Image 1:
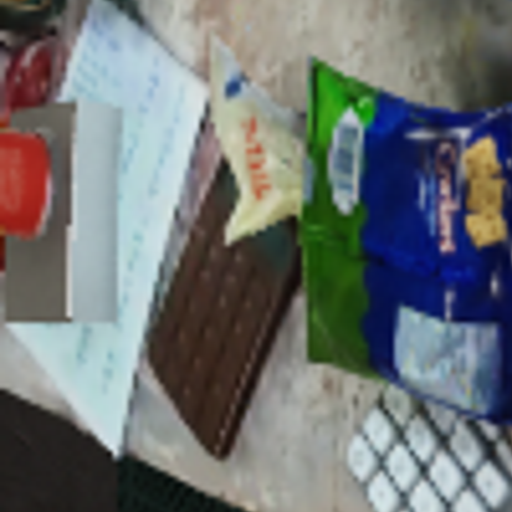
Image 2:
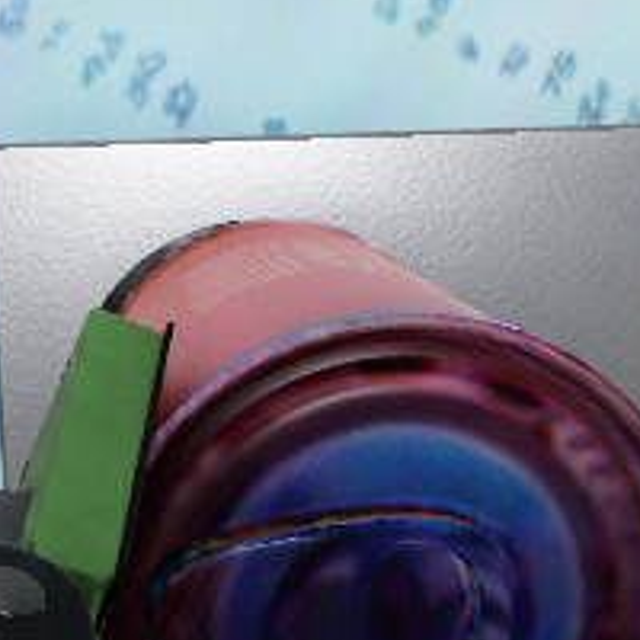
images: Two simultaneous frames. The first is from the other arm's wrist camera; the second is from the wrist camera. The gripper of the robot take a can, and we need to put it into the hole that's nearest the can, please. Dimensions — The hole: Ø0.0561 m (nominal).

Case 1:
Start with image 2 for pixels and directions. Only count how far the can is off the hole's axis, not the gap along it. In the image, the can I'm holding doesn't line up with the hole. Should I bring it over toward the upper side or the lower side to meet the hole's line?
lower
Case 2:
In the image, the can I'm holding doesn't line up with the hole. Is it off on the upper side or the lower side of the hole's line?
upper
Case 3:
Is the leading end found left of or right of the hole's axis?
Right
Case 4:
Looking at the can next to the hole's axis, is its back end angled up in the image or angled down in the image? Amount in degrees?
Down, 2 degrees
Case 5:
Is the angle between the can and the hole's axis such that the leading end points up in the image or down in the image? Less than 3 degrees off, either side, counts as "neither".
neither
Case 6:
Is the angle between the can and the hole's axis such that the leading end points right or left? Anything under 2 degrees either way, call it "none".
none
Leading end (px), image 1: [32, 185]
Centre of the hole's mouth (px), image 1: [39, 181]
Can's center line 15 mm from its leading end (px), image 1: [10, 183]
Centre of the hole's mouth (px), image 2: [257, 400]
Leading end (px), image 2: [278, 398]
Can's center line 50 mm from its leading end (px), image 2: [334, 497]
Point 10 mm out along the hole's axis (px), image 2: [263, 414]
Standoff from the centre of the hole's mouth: 0.0056 m
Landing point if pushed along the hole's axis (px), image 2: [274, 391]
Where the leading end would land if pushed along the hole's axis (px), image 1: [40, 186]
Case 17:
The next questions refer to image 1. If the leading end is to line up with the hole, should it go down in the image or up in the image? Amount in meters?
Up, 0.0026 m
